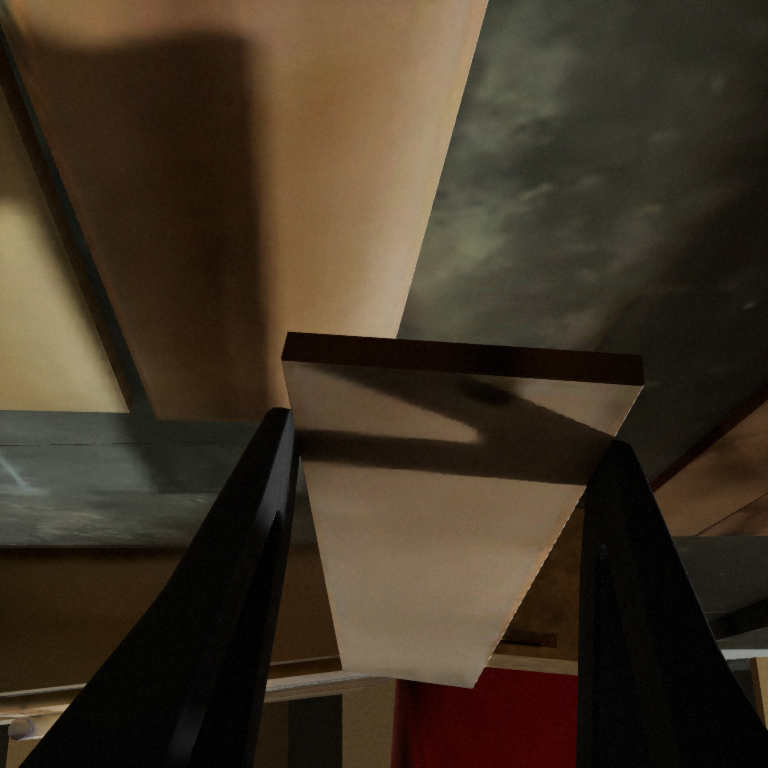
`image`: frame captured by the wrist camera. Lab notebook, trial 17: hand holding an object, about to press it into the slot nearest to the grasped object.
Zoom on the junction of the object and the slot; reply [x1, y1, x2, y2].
[140, 298, 610, 768]
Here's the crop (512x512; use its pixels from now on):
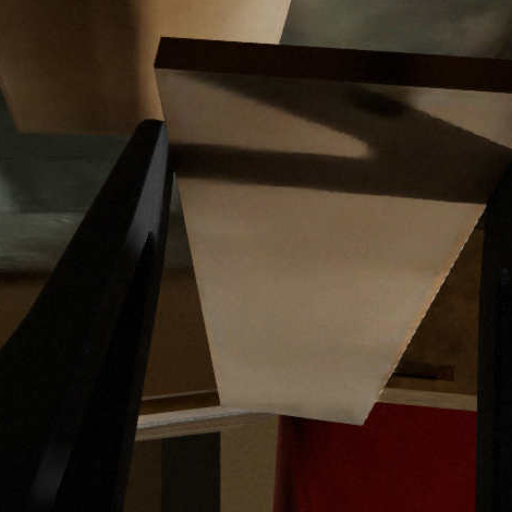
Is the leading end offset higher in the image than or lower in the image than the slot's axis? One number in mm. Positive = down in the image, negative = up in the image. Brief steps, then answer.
Leading end at (291, 409), slot at (383, 367)
Gap along the axis ≈ 1.1 mm
Pushed straight in, it lands at (291, 409)
Its miss has a component of 42.3 px down in the image
Scale that way ≈ 2.83 px/mm
Offset = 42.3 / 2.83 = 14.9 mm
So: 14.9
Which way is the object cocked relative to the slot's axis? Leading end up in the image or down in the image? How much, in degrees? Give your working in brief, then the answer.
Leading end at (291, 409)
50 mm back along its center line: (295, 378)
If it were straight, that would be at (294, 396)
The difference has a component of 17.8 px up in the image
At about 3.39 px/mm, that's 17.8 / 3.39 = 5.3 mm
Its back end leans asin(5.3 / 50) = 6° that way, so its leading end points down in the image
So: 6° down
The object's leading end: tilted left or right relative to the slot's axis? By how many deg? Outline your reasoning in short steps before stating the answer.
Leading end at (291, 409)
50 mm back along its center line: (295, 378)
If it were straight, that would be at (294, 396)
The difference has a component of 1.6 px right
At about 3.18 px/mm, that's 1.6 / 3.18 = 0.5 mm
Its back end leans asin(0.5 / 50) = 1° that way, so its leading end points left
So: 1° left
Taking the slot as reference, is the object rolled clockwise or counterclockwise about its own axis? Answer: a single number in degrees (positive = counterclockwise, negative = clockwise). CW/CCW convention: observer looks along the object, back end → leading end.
-2
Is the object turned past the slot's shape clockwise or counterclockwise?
clockwise
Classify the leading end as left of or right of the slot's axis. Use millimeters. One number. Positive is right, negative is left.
-35.3
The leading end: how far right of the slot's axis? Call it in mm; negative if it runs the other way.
-35.3
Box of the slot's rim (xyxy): [312, 353, 454, 381]
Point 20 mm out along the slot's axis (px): (390, 359)
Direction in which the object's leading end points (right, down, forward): [0.00, 0.55, 0.84]
